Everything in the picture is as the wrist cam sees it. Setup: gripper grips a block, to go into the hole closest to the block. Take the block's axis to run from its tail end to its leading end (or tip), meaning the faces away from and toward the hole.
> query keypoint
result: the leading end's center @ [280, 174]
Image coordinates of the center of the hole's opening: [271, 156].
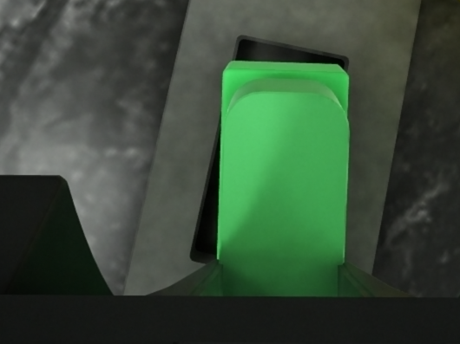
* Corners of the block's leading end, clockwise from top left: [228, 60], [341, 64], [332, 287], [220, 283]
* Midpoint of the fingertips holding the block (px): [275, 275]
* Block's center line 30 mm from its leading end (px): [282, 212]
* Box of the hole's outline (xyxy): [188, 33, 350, 285]
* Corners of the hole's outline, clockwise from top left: [237, 33], [350, 57], [305, 285], [188, 260]
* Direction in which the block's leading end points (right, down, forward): [-0.02, -0.05, 1.00]
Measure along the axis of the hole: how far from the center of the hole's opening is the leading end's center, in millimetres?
Hard to tell when looking along the axis: probably 1 to 22 mm. A look from the side would settle it.
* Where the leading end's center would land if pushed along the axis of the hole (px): [280, 172]
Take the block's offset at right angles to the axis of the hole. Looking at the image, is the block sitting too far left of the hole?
No
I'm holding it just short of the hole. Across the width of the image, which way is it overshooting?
To the right.
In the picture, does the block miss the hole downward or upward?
It misses downward in the picture.
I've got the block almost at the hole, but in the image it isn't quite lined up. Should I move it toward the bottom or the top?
top
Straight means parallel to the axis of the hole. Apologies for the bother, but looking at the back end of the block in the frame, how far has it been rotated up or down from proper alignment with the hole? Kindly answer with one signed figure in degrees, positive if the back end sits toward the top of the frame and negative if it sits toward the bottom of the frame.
-11°
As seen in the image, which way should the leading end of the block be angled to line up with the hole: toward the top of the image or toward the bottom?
bottom
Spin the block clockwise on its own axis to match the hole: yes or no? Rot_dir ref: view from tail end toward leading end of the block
Yes
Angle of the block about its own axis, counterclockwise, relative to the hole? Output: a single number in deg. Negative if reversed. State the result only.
10
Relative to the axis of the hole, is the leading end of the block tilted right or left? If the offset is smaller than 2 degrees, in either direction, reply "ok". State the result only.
ok
